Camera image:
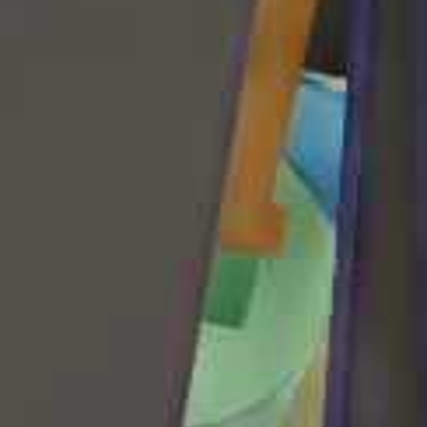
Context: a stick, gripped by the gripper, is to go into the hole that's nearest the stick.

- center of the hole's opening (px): (169, 268)
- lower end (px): (223, 233)
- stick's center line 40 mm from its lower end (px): (253, 62)
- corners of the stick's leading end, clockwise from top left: (164, 212), (285, 220), (283, 255), (161, 247)
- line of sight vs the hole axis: 16 deg
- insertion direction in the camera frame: [-0.07, 0.33, 0.94]
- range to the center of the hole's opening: 20.3 cm
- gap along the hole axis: 6.2 mm
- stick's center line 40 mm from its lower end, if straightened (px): (268, 65)
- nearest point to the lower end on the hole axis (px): (173, 248)
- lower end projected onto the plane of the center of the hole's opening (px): (218, 254)
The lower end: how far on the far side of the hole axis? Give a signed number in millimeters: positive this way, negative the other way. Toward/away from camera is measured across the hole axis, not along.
2.1
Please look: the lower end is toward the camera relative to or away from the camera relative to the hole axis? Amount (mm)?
away, 2.1 mm
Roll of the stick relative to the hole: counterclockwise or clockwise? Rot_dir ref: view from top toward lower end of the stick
counterclockwise
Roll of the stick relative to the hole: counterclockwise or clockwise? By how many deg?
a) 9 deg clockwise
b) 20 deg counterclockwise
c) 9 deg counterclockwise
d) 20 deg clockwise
c
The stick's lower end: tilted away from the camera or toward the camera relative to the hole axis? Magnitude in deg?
0 deg
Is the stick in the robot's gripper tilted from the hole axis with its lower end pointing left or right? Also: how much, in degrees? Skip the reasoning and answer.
right, 1 deg
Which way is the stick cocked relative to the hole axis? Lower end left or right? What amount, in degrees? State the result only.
right, 1 deg
